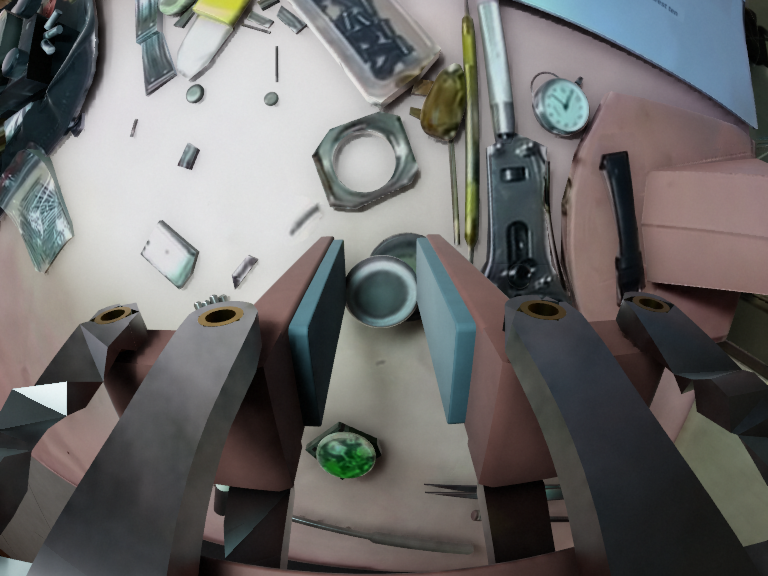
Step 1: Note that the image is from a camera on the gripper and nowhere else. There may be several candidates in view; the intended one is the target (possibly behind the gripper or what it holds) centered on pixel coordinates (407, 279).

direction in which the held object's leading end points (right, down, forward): [-0.02, -0.34, 0.94]
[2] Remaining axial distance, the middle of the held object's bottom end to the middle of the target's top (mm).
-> Can't tell exactly from nearly end-on: about 12 to 26 mm. A side view would settle it.
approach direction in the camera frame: [-0.01, -0.22, 0.98]
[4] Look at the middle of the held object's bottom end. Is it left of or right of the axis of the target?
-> left
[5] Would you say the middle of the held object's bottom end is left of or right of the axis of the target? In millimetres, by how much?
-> left, 9.7 mm
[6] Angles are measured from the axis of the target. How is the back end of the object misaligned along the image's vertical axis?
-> Tilted down
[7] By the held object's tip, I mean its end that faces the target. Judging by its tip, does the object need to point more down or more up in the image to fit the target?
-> down
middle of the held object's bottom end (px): (381, 291)
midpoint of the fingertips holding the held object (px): (380, 270)
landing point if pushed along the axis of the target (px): (381, 279)
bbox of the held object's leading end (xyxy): [343, 254, 419, 324]
